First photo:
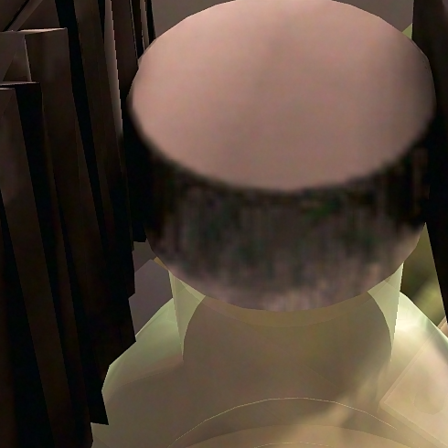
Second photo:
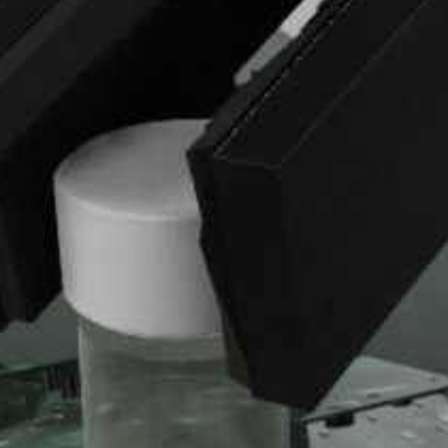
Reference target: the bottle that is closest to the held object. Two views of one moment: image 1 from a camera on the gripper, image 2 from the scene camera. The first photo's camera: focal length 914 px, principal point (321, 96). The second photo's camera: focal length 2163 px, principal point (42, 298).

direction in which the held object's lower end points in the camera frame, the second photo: [0.08, 0.89, 0.44]
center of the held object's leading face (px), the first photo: (284, 200)
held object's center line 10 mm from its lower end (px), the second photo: (178, 198)
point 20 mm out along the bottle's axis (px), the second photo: (177, 134)
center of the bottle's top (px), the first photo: (285, 221)

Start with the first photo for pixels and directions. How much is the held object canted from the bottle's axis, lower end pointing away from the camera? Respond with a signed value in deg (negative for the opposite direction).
-2

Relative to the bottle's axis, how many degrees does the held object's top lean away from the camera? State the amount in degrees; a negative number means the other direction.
+2
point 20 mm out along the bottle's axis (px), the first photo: (282, 53)
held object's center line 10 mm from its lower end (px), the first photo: (283, 116)
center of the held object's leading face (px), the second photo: (183, 286)
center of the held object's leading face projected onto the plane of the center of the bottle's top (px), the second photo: (184, 314)
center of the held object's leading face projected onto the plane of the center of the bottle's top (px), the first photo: (284, 223)
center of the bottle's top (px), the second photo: (182, 314)

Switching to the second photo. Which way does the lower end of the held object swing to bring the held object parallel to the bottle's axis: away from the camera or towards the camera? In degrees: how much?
2° towards

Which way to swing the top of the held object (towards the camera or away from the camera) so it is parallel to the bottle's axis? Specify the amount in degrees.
2° away
